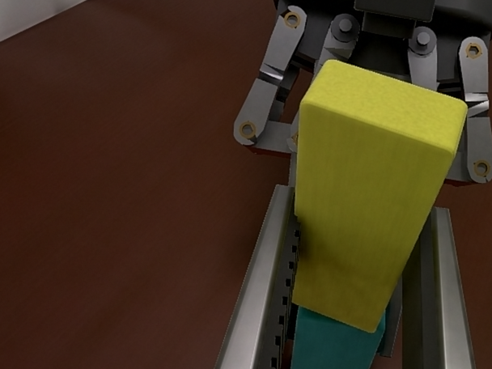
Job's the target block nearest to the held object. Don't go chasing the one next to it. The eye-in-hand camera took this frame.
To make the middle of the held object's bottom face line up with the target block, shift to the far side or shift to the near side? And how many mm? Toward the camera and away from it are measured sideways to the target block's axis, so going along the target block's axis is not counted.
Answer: 0.4 mm to the far side
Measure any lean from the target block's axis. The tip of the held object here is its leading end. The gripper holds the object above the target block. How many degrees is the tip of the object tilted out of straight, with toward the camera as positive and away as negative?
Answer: -6°
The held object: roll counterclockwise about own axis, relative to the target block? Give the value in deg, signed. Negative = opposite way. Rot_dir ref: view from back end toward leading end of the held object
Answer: -14
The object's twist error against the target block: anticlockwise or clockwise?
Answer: The twist error is clockwise.
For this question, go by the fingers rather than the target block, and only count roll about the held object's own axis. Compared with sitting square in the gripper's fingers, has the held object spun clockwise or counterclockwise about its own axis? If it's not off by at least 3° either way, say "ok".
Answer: clockwise
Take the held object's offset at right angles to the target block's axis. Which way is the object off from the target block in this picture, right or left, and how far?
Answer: Left, 1.9 mm
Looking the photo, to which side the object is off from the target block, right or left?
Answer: Left
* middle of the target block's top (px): (343,303)
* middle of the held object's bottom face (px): (338,300)
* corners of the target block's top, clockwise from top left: (303,278), (386,289), (384,330), (297,317)
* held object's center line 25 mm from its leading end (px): (346,264)
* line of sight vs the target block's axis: 30°
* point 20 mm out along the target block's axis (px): (351,269)
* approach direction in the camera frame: [-0.13, 0.68, 0.72]
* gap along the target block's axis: 1.9 mm
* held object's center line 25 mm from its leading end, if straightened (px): (348,256)
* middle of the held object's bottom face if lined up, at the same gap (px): (343,300)
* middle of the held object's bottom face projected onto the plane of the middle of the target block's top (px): (337,303)
